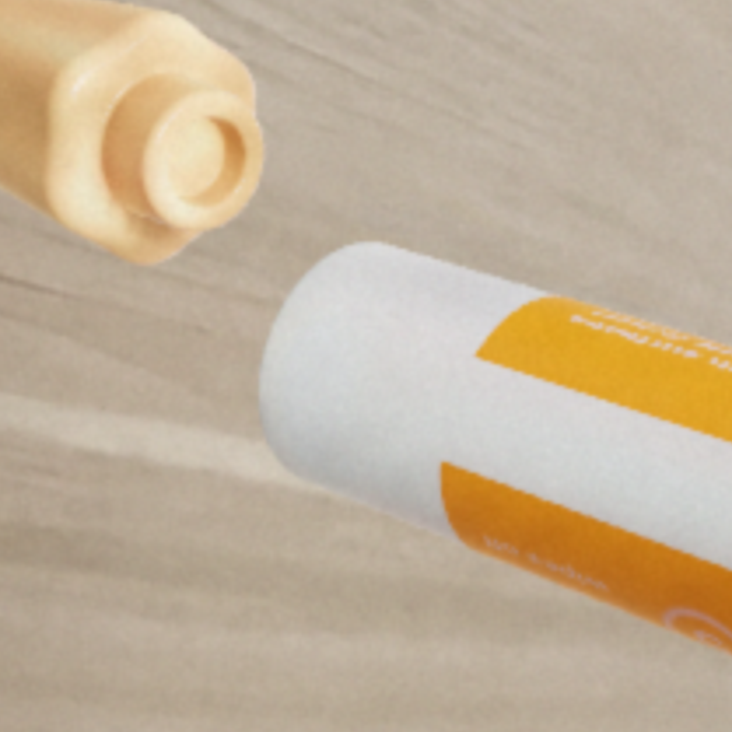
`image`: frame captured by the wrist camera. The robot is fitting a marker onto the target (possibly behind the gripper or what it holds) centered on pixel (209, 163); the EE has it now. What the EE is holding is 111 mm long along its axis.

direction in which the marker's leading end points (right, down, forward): [-0.81, -0.27, 0.52]

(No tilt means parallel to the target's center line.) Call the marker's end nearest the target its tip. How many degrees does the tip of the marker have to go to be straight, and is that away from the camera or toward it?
4°, away from the camera

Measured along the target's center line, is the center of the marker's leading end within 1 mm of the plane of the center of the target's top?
no
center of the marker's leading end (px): [348, 363]
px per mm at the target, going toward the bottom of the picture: 13.5
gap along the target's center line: 0.0171 m
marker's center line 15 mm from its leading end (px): [512, 421]

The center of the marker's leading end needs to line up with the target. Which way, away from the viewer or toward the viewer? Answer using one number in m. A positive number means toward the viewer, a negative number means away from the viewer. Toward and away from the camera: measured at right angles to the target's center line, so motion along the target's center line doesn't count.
0.0042

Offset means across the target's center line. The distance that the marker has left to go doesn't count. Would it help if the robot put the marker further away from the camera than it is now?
No
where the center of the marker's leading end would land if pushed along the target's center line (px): [201, 293]
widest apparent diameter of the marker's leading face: 249 px
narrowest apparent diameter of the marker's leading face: 164 px
